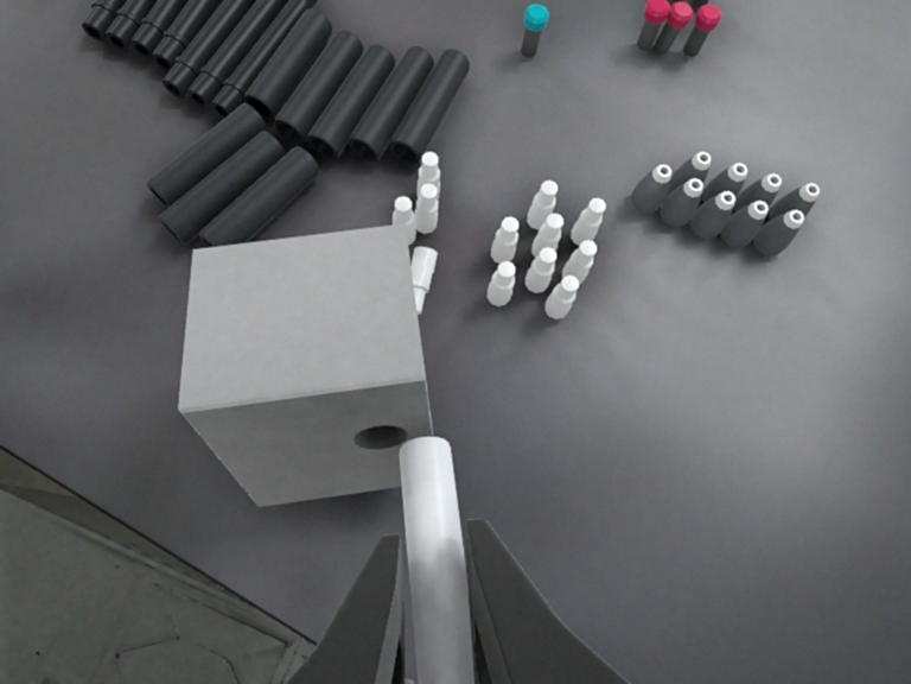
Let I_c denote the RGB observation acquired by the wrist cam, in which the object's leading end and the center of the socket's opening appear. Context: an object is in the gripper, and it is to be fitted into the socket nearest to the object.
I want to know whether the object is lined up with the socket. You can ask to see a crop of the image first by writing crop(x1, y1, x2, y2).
crop(230, 340, 540, 650)
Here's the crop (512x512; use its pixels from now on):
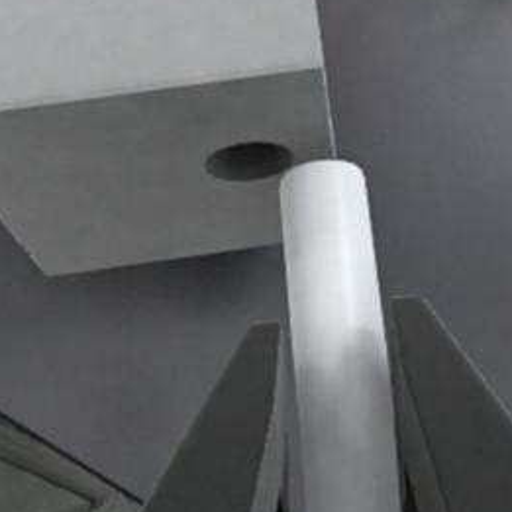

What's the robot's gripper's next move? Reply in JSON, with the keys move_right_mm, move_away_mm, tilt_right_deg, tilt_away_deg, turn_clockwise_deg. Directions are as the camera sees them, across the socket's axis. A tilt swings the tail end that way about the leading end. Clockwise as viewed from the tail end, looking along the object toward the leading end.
{"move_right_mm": -7.8, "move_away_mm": -0.2, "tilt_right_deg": 1, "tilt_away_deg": 0, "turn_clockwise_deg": 0}

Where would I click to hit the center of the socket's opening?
(249, 162)

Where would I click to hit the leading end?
(321, 177)

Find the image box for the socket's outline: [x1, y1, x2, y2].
[204, 141, 294, 181]

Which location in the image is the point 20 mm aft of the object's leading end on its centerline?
(340, 357)

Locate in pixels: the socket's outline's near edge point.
(245, 142)

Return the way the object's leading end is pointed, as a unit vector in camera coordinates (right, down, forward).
[-0.12, -0.83, 0.54]

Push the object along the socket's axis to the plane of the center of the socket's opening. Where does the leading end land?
(318, 154)

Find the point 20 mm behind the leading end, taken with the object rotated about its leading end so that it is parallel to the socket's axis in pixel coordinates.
(344, 357)

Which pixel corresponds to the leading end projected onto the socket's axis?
(251, 185)
